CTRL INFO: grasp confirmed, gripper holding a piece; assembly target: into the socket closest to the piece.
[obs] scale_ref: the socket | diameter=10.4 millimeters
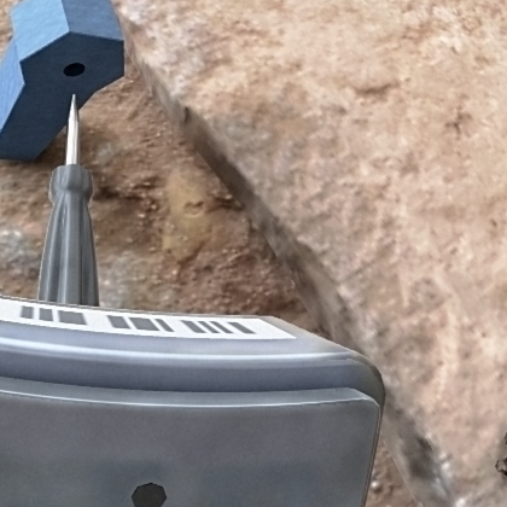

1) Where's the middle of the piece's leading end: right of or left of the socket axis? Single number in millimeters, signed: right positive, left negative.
-2.9

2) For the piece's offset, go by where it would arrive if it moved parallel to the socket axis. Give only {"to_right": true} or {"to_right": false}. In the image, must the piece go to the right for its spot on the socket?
{"to_right": true}

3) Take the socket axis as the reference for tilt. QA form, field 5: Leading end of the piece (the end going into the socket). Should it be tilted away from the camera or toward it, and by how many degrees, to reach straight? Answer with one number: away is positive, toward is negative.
-20°

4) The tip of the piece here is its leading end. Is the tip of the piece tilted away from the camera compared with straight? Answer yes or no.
yes

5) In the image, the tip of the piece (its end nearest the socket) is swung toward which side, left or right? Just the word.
right

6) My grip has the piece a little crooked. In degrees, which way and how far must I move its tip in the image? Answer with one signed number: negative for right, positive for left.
9°
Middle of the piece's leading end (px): [74, 96]
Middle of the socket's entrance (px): [74, 69]
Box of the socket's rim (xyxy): [63, 63, 85, 76]
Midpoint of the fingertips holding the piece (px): [67, 319]
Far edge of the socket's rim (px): [75, 76]
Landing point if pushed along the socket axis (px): [68, 72]
